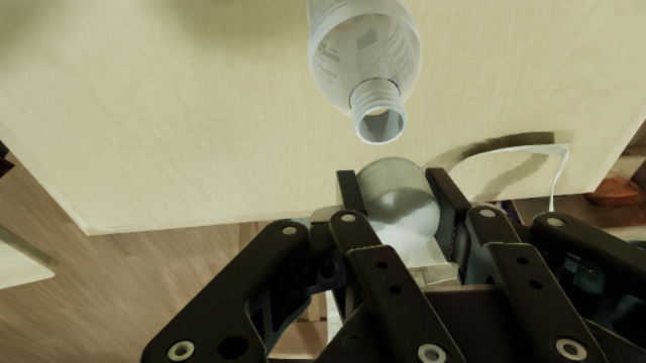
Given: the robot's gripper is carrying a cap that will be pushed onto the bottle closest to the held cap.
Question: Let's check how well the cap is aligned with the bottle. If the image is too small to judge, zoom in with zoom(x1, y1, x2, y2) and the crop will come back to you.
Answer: zoom(270, 50, 500, 280)
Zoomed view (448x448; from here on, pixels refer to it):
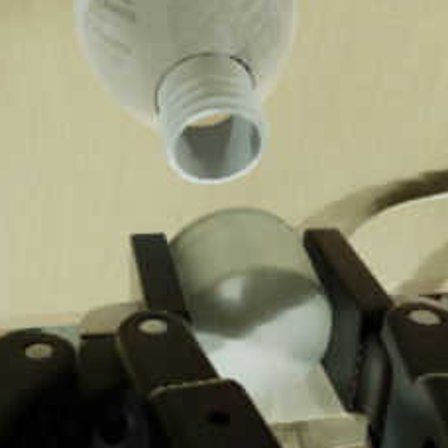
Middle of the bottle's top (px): [217, 147]
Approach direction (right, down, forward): [-0.06, -0.75, 0.65]
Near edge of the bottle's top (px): [208, 109]
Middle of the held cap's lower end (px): [232, 271]
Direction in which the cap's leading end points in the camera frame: [-0.05, -0.52, 0.85]

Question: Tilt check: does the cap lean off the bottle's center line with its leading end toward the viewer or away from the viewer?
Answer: Away

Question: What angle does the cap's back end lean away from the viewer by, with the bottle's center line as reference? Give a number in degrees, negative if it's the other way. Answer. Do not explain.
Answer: -17
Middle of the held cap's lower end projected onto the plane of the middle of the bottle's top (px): [205, 150]
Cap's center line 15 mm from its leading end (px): [246, 312]
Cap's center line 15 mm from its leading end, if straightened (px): [244, 328]

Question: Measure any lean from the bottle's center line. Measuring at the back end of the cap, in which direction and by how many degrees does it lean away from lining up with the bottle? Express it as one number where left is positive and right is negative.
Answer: -4°
